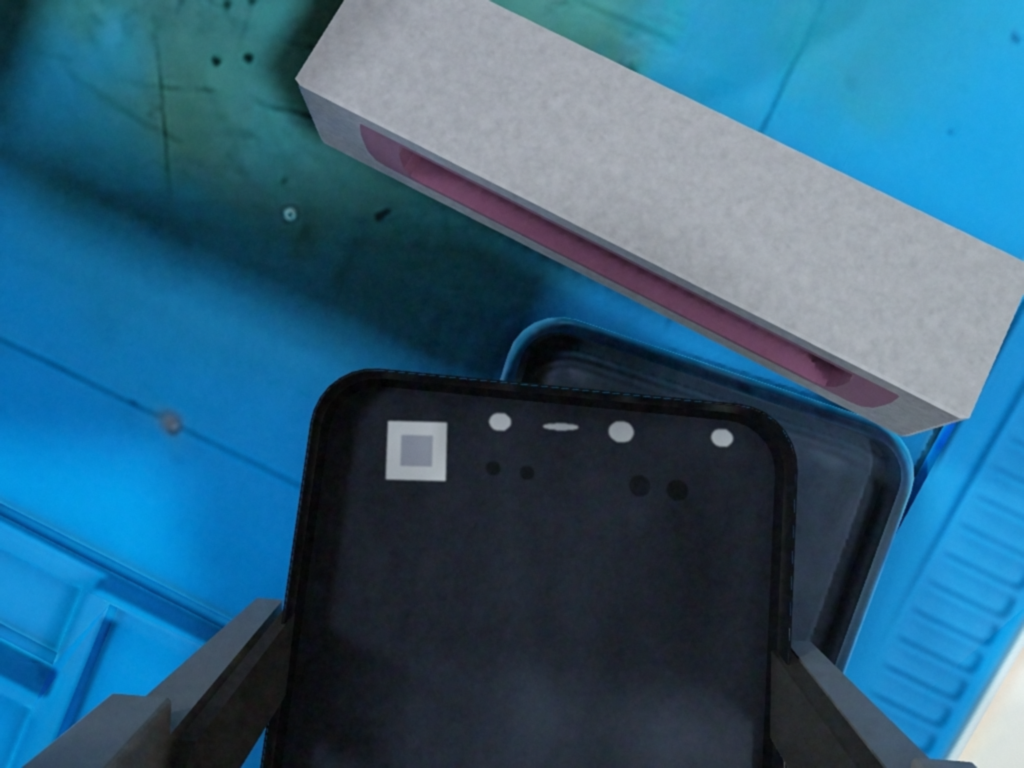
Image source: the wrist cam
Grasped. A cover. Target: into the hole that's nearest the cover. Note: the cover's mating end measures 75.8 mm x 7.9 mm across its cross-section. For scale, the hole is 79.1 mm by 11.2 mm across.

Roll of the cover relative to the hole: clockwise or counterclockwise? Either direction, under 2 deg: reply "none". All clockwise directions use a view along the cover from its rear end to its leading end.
none
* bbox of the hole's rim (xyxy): [397, 144, 858, 390]
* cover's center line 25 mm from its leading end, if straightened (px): (483, 528)
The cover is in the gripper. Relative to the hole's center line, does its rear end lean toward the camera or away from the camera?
toward
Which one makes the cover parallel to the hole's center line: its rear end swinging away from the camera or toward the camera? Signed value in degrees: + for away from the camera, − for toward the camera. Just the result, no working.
2
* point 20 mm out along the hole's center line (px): (560, 378)
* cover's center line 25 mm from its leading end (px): (543, 546)
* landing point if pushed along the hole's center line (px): (616, 277)
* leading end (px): (557, 387)
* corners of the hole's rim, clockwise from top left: (397, 144), (858, 377), (831, 390), (404, 173)
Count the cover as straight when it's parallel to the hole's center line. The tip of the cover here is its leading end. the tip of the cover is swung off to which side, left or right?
left
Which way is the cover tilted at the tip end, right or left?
Left
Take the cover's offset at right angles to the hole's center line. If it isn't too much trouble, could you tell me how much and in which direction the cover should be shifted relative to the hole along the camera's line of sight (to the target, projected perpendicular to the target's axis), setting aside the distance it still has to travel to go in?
3.7 mm toward the camera
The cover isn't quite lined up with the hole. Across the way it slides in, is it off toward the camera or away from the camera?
away
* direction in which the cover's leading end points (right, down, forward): [0.10, -0.98, 0.20]
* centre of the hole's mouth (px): (617, 269)
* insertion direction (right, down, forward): [0.47, -0.87, 0.17]
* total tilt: 22 deg
